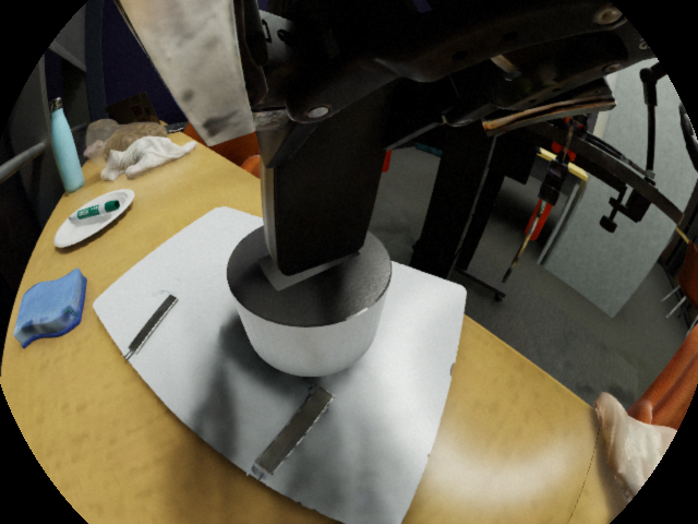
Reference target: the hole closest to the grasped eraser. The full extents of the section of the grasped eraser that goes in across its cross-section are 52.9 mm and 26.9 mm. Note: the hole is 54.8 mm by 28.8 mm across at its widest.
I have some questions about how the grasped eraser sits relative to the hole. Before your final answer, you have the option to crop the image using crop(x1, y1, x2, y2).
crop(150, 0, 560, 410)
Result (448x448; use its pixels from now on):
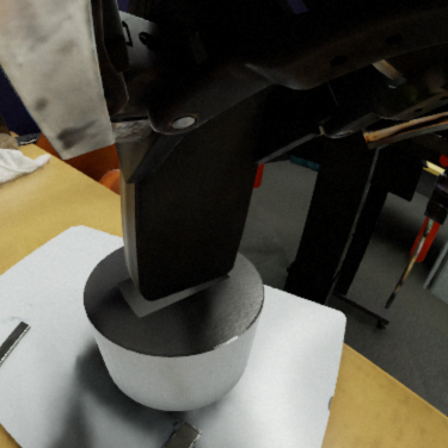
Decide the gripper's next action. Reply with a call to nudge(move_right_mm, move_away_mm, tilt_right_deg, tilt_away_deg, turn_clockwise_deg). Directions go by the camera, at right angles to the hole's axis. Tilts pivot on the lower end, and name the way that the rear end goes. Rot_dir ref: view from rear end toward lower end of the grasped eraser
nudge(-3.2, -3.6, -3, 4, -4)
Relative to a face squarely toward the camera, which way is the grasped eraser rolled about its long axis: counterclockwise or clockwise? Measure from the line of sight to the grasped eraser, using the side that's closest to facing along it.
Counterclockwise
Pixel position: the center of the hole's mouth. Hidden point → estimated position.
[173, 280]
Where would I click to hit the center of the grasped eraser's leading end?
[179, 272]
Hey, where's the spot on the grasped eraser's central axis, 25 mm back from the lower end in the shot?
[182, 233]
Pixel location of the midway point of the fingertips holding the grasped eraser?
[190, 151]
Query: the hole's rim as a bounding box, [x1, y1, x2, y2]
[114, 251, 231, 318]
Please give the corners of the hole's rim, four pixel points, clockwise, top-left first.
[114, 284], [200, 251], [231, 276], [138, 318]
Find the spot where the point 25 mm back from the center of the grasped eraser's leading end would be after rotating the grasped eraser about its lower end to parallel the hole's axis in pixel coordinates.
[178, 231]
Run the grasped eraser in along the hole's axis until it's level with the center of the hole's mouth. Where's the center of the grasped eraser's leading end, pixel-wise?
[179, 275]
